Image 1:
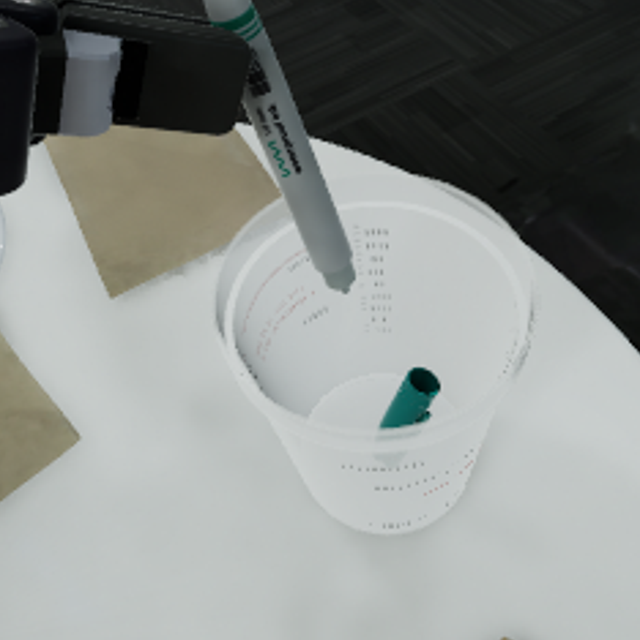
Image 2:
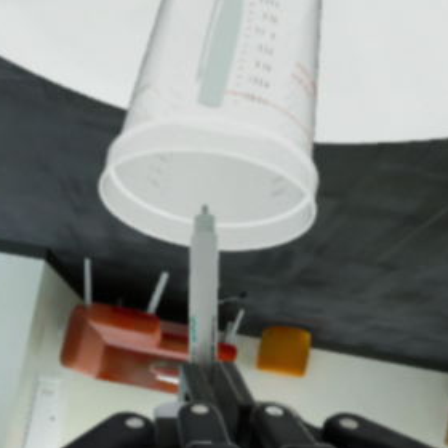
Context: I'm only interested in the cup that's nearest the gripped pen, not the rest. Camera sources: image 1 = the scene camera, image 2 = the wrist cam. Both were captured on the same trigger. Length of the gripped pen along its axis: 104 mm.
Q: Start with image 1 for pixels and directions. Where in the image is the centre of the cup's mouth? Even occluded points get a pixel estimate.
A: (369, 283)
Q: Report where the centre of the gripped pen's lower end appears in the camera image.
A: (346, 292)
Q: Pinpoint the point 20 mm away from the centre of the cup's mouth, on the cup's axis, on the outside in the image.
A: (365, 238)
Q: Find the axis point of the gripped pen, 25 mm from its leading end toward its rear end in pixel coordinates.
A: (322, 233)
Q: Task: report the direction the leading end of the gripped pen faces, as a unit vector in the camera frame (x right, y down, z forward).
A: [0.32, 0.70, 0.64]
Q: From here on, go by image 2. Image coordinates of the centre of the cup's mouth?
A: (202, 211)
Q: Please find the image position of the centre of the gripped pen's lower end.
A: (204, 205)
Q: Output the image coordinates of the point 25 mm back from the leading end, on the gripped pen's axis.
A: (203, 259)
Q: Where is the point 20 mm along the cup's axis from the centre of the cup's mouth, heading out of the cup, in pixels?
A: (194, 254)
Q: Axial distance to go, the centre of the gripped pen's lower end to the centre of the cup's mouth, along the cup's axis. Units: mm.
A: 1 mm
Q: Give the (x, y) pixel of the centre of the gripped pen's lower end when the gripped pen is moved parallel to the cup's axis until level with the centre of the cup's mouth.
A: (204, 203)
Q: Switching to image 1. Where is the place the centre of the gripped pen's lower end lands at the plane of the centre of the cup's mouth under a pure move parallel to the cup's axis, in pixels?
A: (346, 293)
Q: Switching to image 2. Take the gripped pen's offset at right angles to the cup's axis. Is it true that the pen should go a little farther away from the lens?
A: Yes
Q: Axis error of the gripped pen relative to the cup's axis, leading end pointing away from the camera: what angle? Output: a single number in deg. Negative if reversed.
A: 7.4
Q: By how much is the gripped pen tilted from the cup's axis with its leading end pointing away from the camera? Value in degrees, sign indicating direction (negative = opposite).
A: 7.4
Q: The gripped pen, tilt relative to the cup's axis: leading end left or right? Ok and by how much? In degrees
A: 8.7 degrees left
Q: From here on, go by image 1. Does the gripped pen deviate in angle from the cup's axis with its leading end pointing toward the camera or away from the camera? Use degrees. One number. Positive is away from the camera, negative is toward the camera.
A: -4.6
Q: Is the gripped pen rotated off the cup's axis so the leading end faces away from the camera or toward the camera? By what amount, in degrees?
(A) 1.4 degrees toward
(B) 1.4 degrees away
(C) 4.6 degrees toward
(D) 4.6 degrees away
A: C
